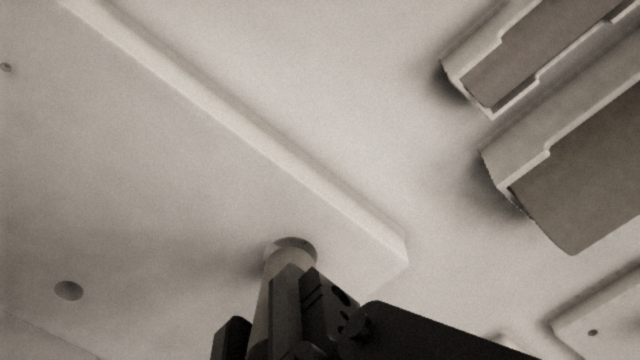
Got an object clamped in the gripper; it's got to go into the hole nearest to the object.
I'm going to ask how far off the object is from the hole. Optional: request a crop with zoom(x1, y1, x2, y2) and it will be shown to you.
zoom(240, 200, 340, 300)
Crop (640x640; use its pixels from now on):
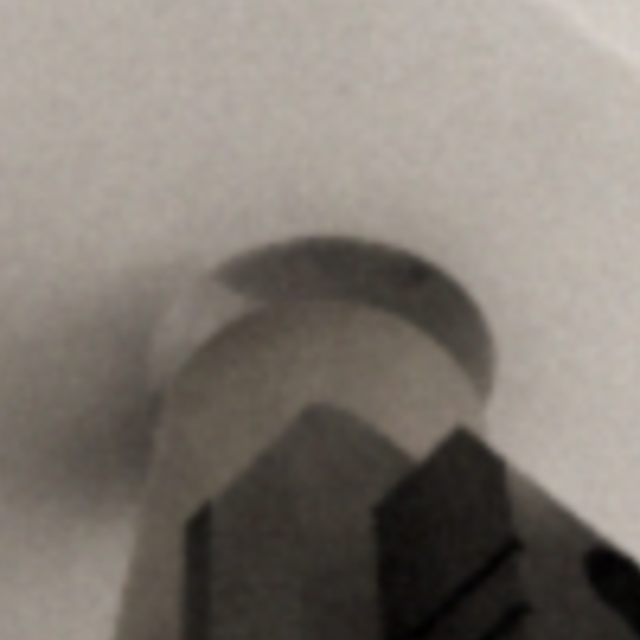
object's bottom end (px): (323,445)
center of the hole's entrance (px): (323,368)
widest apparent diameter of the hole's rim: 341 px
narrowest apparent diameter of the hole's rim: 249 px
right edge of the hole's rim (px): (494,366)
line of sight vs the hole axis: 43°
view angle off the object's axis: 28°
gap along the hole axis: 5.1 mm
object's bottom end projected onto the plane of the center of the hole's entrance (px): (322,373)
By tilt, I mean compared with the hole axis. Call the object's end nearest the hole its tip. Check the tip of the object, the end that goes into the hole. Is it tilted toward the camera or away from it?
Away from it
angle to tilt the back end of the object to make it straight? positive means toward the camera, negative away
-16°
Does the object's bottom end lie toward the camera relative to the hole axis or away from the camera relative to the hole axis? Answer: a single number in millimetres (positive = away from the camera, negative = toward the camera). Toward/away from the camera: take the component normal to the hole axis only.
0.3
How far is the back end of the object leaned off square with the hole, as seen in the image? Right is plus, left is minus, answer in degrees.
-4°
